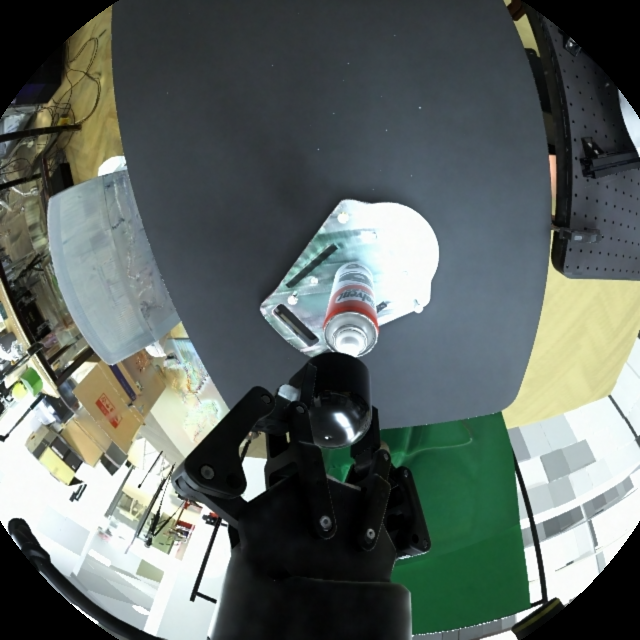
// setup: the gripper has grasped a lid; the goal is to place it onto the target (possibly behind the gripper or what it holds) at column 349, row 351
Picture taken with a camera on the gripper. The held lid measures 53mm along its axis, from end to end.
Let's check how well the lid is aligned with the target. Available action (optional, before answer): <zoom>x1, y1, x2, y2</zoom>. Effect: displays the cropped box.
<zoom>250, 310, 400, 460</zoom>
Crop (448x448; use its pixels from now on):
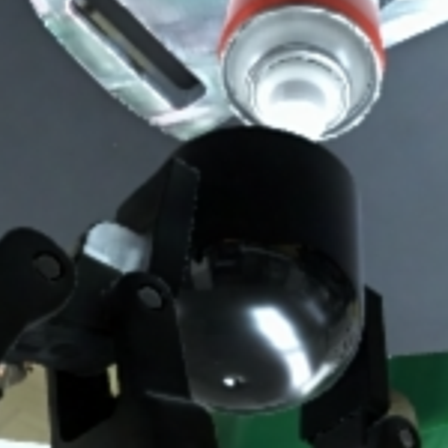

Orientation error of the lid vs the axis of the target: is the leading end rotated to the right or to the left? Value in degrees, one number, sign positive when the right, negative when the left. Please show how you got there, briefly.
Leading end at (255, 210)
50 mm back along its center line: (236, 371)
If it were straight, that would be at (231, 374)
The difference has a component of 4.0 px to the right
At about 4.94 px/mm, that's 4.0 / 4.94 = 0.8 mm
Its rear end leans asin(0.8 / 50) = 1° that way, so its leading end points to the left
Final answer: -1

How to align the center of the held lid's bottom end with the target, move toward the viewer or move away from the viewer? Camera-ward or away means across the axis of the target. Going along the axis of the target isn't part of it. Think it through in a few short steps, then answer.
Leading end at (255, 210), target at (296, 123)
Gap along the axis ≈ 34.4 mm
Pushed straight on, it lands at (266, 127)
Its miss has a component of 6.1 px away from the viewer
Scale that way ≈ 2.8 px/mm
Offset = 6.1 / 2.8 = 2.2 mm
Final answer: toward

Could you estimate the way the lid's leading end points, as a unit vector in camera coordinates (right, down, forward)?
[0.12, -0.48, 0.87]

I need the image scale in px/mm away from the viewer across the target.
2.8
